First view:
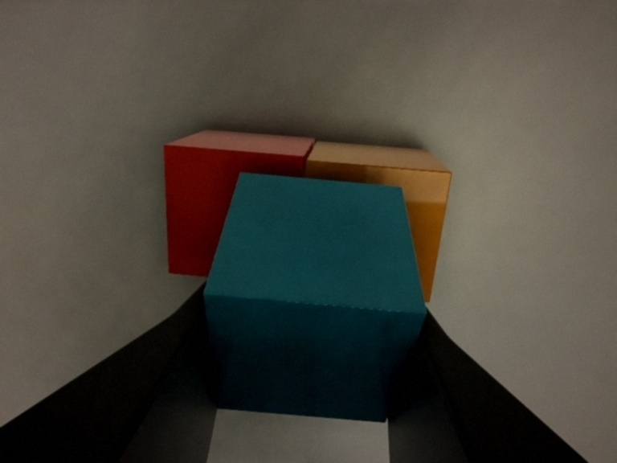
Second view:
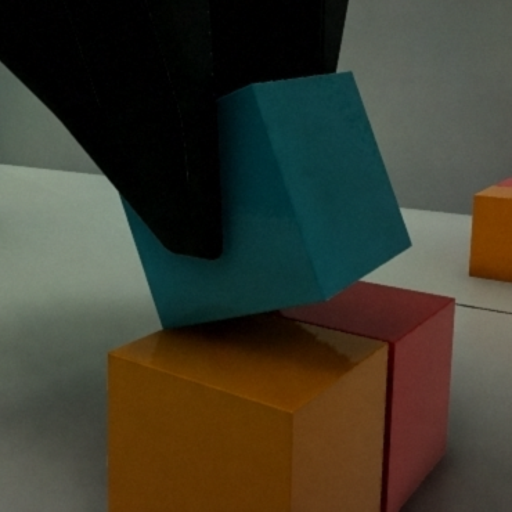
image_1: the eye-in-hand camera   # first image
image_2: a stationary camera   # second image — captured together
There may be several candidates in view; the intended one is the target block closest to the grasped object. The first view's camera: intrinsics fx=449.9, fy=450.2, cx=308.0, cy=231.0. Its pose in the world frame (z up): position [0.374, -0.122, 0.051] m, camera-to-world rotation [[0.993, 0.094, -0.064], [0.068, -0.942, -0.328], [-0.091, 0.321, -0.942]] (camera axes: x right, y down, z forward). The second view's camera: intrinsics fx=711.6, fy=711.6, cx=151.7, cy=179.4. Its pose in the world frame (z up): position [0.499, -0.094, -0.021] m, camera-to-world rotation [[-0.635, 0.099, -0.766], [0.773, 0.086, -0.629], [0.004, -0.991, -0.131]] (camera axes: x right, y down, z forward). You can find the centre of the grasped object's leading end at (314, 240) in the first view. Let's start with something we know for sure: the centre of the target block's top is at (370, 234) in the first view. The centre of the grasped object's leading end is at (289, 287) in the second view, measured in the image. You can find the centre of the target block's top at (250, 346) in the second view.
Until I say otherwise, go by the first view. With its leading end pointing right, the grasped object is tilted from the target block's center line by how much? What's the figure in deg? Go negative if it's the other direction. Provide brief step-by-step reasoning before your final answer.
Leading end at (314, 240)
30 mm back along its center line: (309, 329)
If it were straight, that would be at (303, 289)
The difference has a component of 6.6 px right
At about 4.63 px/mm, that's 6.6 / 4.63 = 1.4 mm
Its rear end leans asin(1.4 / 30) = 3° that way, so its leading end points left
Final answer: -3

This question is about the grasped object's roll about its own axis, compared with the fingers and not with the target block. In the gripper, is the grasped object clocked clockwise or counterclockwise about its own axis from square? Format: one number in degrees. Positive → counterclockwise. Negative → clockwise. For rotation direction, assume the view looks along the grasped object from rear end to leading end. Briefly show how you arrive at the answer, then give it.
Across its leading end, its midline runs from (241, 233) to (387, 246)
Square in the fingers, that would run from (241, 235) to (387, 245)
So it's rolled about 2° clockwise
Final answer: -2

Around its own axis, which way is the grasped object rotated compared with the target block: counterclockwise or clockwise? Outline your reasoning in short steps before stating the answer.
Across its leading end, its midline runs from (241, 233) to (387, 246)
Matched to the target block, that would run from (241, 235) to (387, 244)
So it's rolled about 2° clockwise
Final answer: clockwise

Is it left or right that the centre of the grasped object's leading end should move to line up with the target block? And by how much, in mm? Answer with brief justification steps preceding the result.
Leading end at (314, 240), target block at (370, 234)
Gap along the axis ≈ 8.4 mm
Pushed straight on, it lands at (316, 230)
Its miss has a component of 53.8 px left
Scale that way ≈ 3.48 px/mm
Offset = 53.8 / 3.48 = 15.5 mm
Final answer: 15.5 mm right

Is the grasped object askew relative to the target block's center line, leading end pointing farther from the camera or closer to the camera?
closer

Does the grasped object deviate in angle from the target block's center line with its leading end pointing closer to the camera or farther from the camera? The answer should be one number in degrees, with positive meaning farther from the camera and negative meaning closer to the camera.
-21
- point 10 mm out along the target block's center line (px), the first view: (371, 246)
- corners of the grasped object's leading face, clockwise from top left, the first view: (240, 171), (402, 186), (374, 295), (242, 284)
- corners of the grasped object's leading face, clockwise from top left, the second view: (162, 330), (263, 278), (413, 246), (325, 301)
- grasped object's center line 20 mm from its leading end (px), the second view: (258, 197)
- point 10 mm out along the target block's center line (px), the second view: (251, 297)
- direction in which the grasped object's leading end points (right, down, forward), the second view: [0.31, 0.95, -0.05]
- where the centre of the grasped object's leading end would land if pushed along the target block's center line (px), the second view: (287, 326)

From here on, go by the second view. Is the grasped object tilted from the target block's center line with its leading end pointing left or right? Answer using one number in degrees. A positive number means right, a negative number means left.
20

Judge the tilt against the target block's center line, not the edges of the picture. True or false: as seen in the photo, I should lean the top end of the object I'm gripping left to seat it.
False
